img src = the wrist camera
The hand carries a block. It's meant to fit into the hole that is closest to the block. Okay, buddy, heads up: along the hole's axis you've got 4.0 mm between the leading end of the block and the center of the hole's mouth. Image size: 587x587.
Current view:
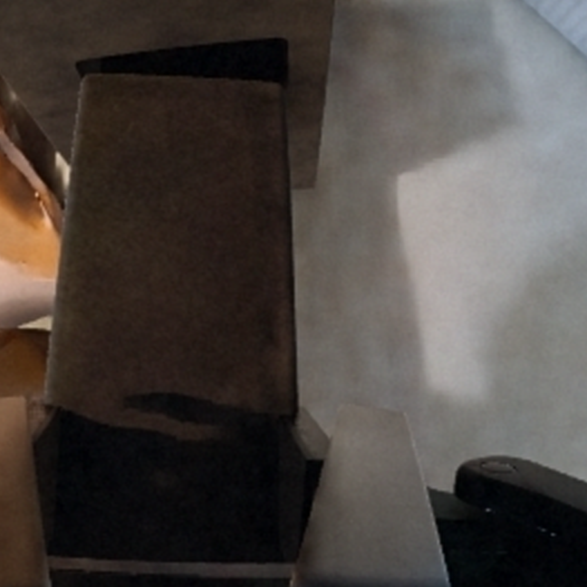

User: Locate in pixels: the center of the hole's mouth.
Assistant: (187, 79)
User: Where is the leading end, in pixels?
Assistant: (182, 107)
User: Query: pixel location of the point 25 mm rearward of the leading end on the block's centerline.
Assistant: (179, 190)
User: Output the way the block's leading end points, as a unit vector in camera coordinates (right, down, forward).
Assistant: [0.05, -0.93, 0.36]
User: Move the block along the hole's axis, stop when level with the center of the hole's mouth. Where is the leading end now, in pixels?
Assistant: (181, 94)
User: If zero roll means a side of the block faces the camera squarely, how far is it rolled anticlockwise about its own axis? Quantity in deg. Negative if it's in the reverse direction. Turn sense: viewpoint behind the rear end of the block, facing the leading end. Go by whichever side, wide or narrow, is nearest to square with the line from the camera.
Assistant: 0
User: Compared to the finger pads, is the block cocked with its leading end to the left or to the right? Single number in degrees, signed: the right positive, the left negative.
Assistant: +1
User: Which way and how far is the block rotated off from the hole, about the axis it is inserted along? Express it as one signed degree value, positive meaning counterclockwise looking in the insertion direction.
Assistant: -10°
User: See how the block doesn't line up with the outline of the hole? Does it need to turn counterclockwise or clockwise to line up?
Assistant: counterclockwise
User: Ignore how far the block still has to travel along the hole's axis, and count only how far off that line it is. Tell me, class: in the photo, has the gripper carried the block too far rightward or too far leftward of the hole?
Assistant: It has carried it too far leftward.
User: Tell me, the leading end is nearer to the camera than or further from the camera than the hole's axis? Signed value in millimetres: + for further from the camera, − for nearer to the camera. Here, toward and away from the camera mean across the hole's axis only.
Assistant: +7.5
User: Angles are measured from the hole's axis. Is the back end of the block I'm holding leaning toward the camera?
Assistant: Yes.
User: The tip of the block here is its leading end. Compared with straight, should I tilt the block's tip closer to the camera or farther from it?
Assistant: Closer to the camera.
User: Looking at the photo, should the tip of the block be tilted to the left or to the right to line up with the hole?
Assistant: To the left.
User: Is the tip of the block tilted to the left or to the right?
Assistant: The tip is tilted to the right.
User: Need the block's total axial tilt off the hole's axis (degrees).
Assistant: 10
